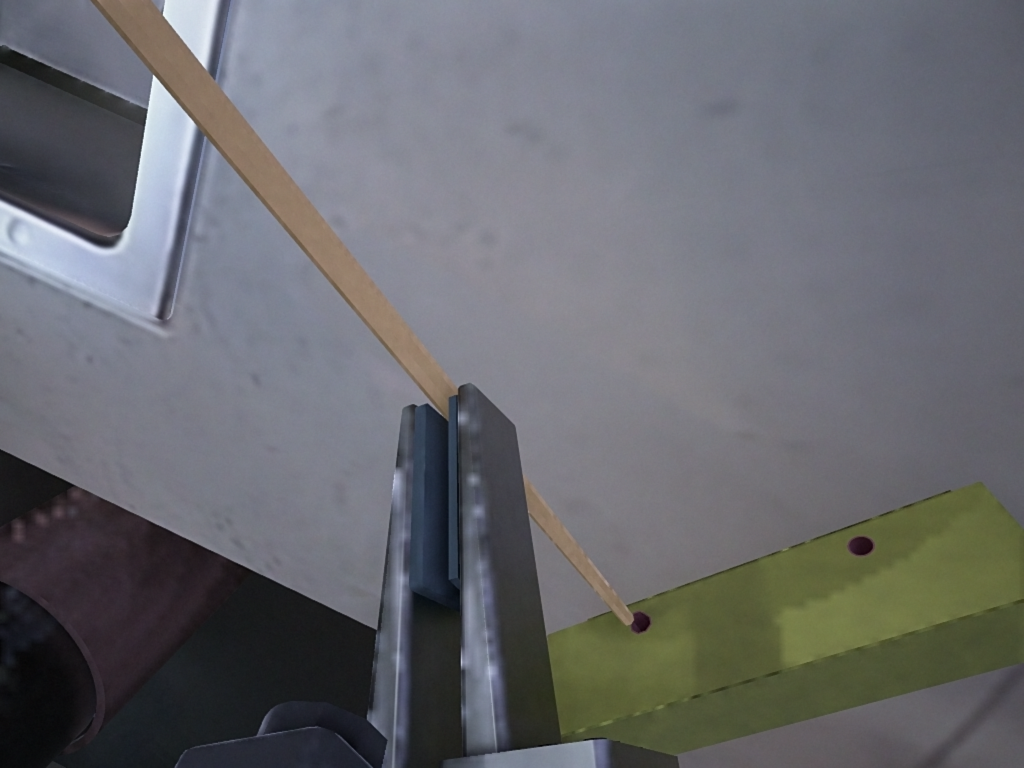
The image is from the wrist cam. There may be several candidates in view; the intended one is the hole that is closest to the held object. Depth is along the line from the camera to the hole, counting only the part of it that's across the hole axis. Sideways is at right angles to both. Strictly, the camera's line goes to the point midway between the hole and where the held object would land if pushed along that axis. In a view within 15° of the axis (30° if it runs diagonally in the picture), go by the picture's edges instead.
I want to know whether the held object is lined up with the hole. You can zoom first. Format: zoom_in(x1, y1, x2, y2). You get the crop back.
zoom_in(580, 550, 690, 660)
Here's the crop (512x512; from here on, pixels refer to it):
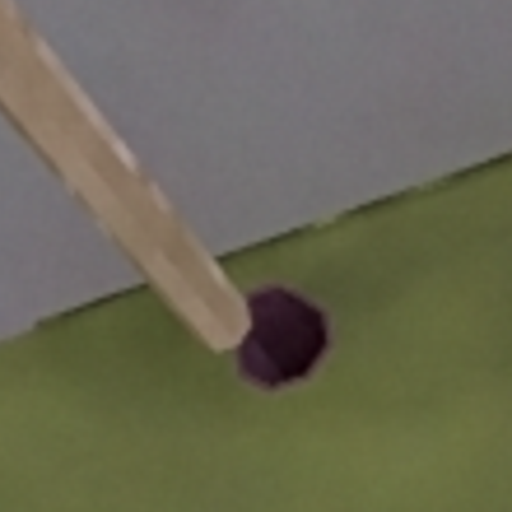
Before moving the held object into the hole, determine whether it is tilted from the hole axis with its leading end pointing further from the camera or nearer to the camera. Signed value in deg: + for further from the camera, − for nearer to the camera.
9
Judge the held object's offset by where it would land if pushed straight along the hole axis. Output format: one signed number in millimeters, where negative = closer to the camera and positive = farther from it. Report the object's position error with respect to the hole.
-1
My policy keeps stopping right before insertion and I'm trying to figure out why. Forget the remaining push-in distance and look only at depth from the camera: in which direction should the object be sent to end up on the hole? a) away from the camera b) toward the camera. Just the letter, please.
a
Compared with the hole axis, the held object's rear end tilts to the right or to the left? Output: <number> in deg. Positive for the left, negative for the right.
0
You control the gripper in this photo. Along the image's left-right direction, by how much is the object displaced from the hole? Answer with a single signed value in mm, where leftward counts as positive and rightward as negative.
+3 mm
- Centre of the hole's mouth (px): (281, 333)
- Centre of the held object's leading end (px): (221, 316)
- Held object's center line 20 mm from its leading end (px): (118, 188)
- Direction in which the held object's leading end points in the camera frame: [0.47, 0.67, 0.58]
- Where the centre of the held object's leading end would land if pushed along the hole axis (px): (260, 363)
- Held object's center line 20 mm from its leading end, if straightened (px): (96, 161)
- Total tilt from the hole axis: 9 degrees
